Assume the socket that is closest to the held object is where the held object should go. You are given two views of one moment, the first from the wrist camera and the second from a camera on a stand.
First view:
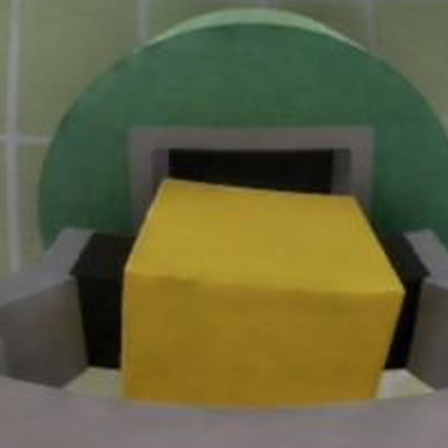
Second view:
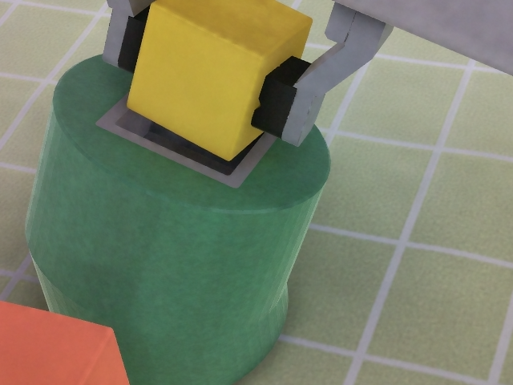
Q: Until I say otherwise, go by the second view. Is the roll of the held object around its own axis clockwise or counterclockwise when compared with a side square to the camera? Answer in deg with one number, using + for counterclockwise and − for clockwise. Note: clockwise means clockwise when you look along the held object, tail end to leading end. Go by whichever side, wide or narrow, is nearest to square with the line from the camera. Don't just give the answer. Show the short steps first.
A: Across its leading end, its midline runs from (155, 86) to (257, 139)
Square to the camera, that would run from (148, 94) to (262, 130)
So it's rolled about 20° clockwise
So: -20
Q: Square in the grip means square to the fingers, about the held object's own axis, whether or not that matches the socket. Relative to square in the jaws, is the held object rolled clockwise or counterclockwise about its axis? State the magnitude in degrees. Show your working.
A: Across its leading end, its midline runs from (155, 86) to (257, 139)
Square in the fingers, that would run from (153, 88) to (259, 137)
So it's rolled about 6° clockwise
So: 6° clockwise
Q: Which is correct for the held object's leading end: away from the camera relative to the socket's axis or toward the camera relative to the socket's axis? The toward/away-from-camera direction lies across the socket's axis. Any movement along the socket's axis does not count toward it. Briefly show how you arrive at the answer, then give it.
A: The second view: leading end at (205, 112), socket at (195, 123)
The first view: leading end at (248, 270), socket at (250, 239)
Let g be the gap along the axis, d the offset away from the second view's camera, and s the offset to the right in the second view
s ≈ 1.9 mm
In the second view it looks 3.7 mm out along the axis: 0.86 g + 0.51 d = 3.7
In the first view it looks 5.9 mm out along the axis: 0.47 g + 0.86 d + 0.2 s = 5.9
Solving: g = 0.7 mm, d = 6.0 mm
So: Away
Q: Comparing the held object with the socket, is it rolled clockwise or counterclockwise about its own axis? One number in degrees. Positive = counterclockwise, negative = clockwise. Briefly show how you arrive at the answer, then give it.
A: Across its leading end, its midline runs from (155, 86) to (257, 139)
Matched to the socket, that would run from (152, 88) to (259, 137)
So it's rolled about 6° clockwise
So: -6
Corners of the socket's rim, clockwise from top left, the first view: (150, 146), (352, 147), (341, 313), (158, 312)
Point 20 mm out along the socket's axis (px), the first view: (250, 299)
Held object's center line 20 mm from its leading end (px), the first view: (246, 333)
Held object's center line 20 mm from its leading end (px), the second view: (224, 53)
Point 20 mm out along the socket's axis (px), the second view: (214, 62)
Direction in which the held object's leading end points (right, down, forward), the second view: [-0.28, 0.79, 0.55]
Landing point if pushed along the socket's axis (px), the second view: (205, 114)
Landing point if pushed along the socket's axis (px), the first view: (248, 268)
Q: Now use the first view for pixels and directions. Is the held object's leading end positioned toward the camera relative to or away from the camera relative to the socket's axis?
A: Away
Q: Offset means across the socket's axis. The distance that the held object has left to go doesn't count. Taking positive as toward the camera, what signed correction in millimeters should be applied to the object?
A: +6.4 mm
